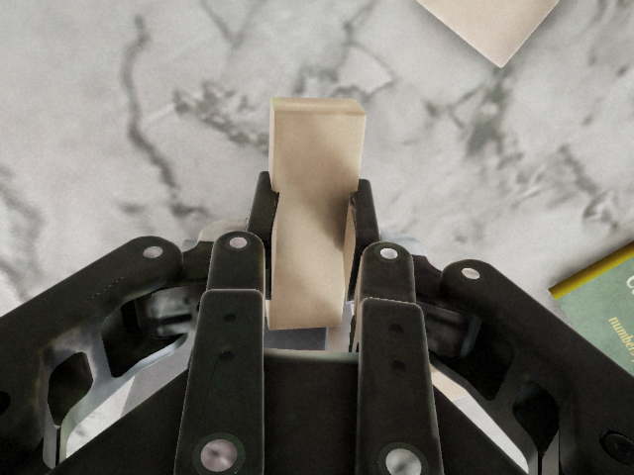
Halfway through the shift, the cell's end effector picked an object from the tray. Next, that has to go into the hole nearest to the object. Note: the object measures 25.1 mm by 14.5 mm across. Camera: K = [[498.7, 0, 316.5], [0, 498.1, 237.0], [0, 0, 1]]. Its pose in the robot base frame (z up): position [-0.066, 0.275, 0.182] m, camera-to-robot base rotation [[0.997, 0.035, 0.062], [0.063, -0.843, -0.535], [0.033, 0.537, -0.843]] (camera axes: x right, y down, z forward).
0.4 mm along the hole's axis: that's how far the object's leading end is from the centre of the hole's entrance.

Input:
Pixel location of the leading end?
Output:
(302, 315)

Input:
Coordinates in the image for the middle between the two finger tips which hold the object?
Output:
(313, 203)

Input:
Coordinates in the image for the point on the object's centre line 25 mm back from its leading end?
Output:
(306, 256)

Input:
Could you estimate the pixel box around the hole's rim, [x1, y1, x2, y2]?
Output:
[248, 316, 329, 350]

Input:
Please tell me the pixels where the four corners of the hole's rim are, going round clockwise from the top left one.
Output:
(252, 316), (327, 318), (329, 350), (248, 348)

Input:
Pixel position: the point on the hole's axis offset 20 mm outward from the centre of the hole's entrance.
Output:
(292, 286)

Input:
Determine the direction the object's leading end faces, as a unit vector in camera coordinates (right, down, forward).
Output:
[-0.07, 0.86, 0.51]

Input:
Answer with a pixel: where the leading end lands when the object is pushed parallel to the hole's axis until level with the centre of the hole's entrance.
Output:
(302, 316)

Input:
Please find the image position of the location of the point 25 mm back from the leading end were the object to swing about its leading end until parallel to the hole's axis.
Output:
(305, 257)

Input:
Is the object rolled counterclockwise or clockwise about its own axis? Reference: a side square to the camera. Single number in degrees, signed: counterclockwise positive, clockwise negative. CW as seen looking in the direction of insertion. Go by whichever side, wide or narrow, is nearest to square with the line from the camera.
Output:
11

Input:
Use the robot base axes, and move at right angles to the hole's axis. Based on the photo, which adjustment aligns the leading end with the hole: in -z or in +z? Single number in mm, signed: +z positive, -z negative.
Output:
8.4

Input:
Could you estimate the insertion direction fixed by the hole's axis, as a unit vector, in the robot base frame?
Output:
[0.00, -1.00, 0.00]

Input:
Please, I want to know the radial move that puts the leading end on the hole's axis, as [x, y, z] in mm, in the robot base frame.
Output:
[-4.3, 0.0, 8.4]

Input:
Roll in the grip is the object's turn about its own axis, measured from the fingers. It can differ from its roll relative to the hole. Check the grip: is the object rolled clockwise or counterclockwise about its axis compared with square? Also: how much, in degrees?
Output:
10 degrees counterclockwise

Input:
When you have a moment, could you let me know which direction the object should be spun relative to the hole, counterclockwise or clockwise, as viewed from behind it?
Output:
Clockwise

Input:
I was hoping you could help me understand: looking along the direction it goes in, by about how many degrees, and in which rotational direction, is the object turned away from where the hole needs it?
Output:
8° counterclockwise

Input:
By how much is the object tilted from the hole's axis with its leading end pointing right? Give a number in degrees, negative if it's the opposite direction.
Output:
0

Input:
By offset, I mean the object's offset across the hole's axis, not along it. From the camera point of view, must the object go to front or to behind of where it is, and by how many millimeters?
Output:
To front, 8.6 mm

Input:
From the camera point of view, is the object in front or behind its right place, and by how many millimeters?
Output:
Behind, 8.6 mm

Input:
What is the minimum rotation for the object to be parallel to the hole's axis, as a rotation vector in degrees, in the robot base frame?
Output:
[2, 0, 1]

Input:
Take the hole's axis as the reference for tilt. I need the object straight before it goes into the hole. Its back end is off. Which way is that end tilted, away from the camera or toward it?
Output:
Away from the camera.
